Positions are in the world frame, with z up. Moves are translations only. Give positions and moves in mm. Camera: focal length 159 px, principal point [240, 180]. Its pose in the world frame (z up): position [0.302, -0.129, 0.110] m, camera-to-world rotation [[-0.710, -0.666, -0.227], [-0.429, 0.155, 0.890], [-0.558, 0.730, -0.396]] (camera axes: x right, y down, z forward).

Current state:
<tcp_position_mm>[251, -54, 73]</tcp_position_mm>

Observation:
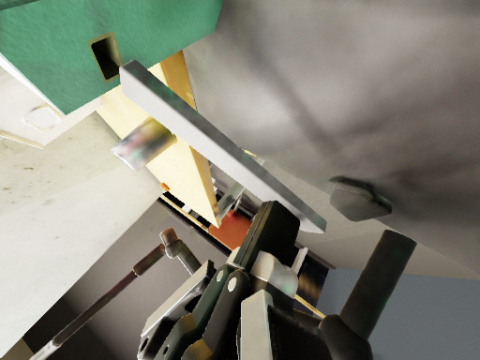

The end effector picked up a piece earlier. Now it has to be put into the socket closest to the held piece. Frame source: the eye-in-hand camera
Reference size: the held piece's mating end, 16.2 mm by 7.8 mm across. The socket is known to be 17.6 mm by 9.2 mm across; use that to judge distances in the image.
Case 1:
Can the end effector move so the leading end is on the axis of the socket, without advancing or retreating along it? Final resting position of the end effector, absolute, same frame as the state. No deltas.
[251, -53, 72]
